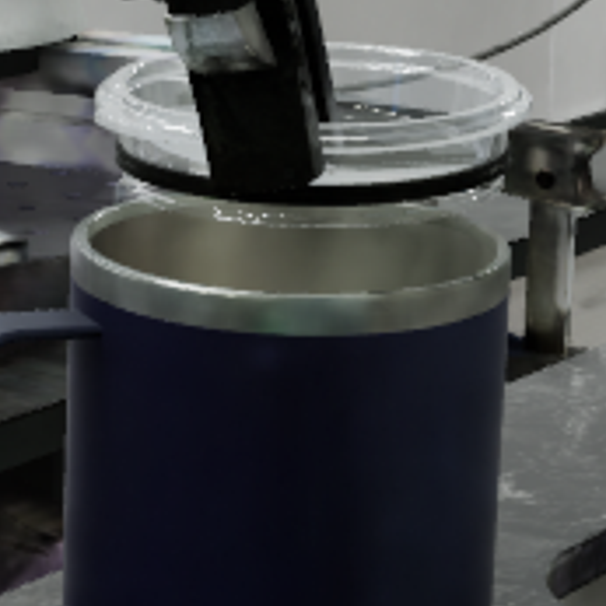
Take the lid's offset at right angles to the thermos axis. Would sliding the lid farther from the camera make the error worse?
Yes

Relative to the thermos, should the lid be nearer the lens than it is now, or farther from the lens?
Nearer

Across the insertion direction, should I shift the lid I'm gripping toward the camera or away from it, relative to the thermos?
I should shift it toward the camera.

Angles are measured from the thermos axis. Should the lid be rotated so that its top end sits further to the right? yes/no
yes

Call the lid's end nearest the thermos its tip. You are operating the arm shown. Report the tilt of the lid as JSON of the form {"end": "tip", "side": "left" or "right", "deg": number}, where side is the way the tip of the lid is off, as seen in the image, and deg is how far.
{"end": "tip", "side": "right", "deg": 1.9}

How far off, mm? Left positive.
-3.9 mm

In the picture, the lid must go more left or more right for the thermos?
More left

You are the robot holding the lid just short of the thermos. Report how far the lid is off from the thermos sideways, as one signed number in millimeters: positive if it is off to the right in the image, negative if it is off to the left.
+3.9 mm
